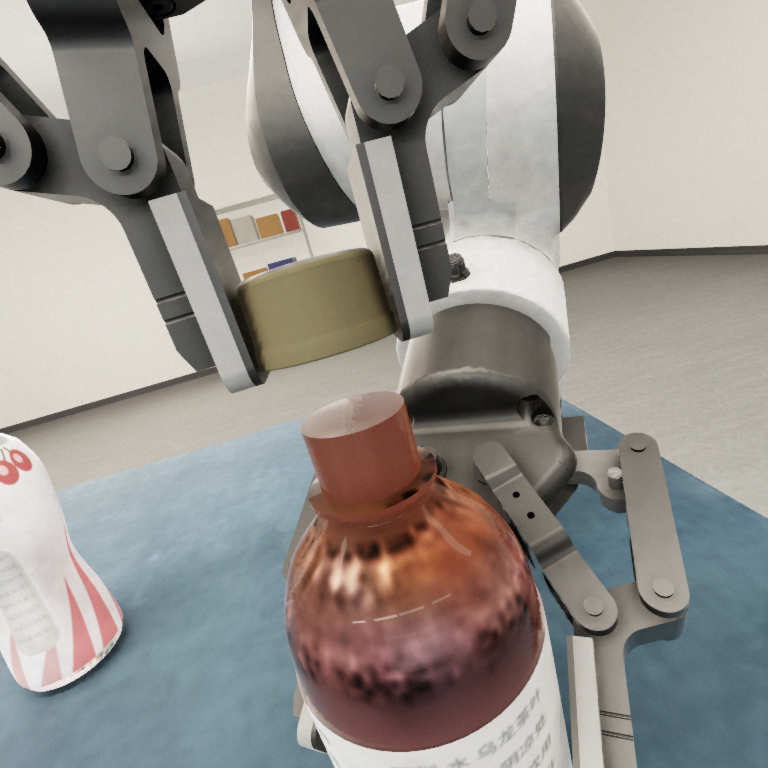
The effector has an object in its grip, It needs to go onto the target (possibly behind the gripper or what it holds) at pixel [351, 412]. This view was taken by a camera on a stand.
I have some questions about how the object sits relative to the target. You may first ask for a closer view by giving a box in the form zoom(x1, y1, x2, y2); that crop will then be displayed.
zoom(200, 210, 510, 520)
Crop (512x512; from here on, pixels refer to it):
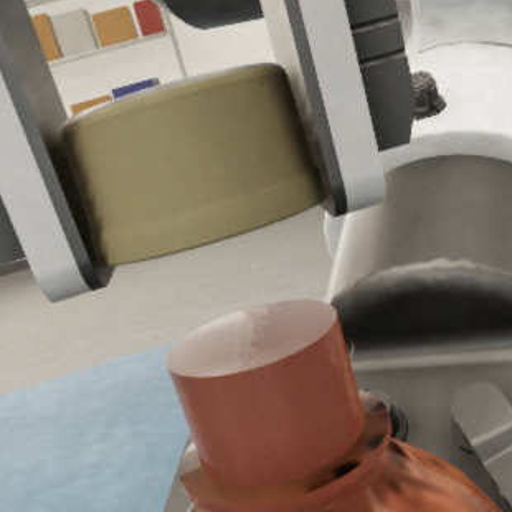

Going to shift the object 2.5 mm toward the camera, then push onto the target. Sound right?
Not yet. That move goes the wrong way. Swing the object's back end 5° toward the camera, pivoting on its lower end. Move the object 2.5 mm away from the camera. Then guide it straight on.
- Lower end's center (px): [214, 229]
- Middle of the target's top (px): [251, 334]
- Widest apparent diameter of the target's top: 180 px
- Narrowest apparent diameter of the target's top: 60 px
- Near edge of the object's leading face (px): [218, 242]
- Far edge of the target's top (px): [243, 309]
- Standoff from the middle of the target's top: 16.4 mm
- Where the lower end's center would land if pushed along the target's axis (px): [249, 341]
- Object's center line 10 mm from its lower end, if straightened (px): [191, 155]
